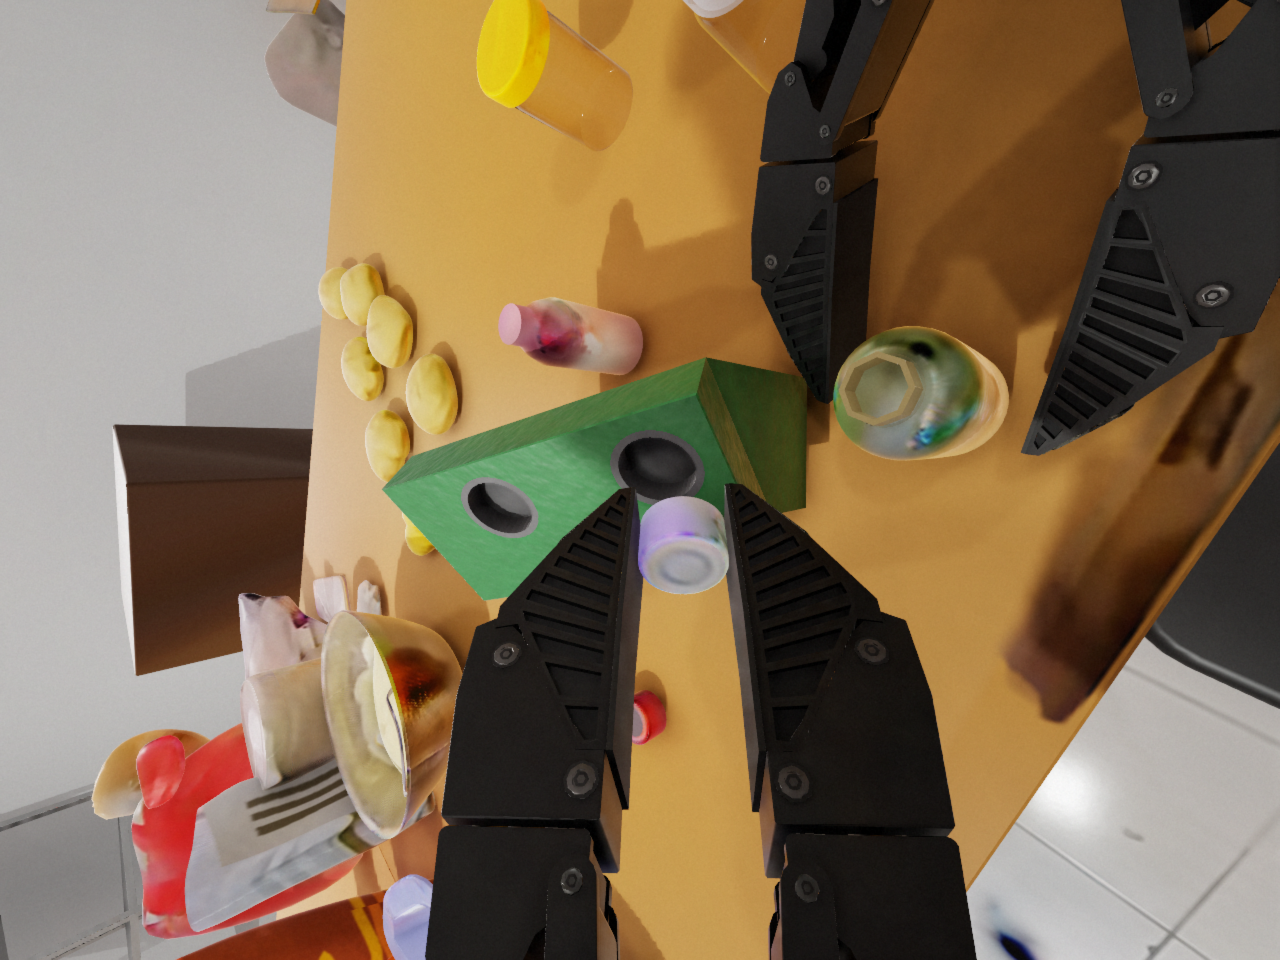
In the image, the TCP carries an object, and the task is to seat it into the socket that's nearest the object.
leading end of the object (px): (682, 525)
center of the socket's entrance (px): (656, 470)
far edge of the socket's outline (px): (650, 498)
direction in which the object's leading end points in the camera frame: [0.05, -0.62, 0.78]
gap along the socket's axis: 27.3 mm
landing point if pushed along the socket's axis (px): (695, 465)
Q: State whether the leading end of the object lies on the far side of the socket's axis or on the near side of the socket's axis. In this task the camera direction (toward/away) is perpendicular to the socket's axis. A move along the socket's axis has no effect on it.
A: near side
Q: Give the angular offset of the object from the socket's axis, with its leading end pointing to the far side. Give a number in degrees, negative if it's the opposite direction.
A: 3
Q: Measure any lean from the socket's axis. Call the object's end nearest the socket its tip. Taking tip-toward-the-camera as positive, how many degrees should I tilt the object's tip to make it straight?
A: 3 degrees
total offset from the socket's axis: 13.0 mm
